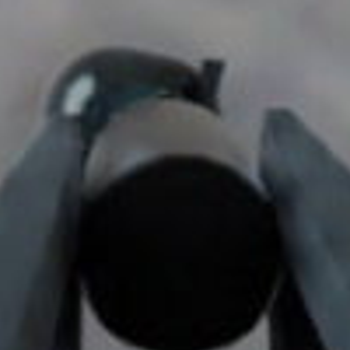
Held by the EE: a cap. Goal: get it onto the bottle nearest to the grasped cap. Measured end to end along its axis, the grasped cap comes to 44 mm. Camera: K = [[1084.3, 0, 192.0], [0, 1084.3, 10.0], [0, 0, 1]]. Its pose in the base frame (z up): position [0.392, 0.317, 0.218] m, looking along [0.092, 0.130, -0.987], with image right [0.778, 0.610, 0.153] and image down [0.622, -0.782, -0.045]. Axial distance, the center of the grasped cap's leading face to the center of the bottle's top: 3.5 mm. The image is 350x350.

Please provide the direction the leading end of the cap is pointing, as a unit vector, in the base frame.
[0.05, 0.10, -0.99]
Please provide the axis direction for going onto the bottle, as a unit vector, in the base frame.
[0.00, 0.00, -1.00]
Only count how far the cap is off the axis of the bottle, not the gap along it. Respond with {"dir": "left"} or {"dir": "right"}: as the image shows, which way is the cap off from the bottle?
{"dir": "left"}
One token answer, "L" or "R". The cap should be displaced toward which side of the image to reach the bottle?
R
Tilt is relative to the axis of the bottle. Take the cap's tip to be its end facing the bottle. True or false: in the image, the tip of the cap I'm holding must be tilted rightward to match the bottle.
False
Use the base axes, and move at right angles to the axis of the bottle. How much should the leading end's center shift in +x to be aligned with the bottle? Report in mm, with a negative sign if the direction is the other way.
-0.7
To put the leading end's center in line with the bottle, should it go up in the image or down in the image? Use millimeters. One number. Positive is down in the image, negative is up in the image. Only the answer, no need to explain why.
-3.0
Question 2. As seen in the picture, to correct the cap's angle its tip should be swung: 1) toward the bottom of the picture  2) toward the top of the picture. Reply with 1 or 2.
1
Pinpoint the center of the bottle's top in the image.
(173, 152)
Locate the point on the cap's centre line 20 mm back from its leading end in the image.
(172, 207)
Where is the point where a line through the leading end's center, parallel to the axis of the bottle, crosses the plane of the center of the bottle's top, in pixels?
(163, 175)
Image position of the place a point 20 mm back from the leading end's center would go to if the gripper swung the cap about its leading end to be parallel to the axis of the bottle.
(190, 197)
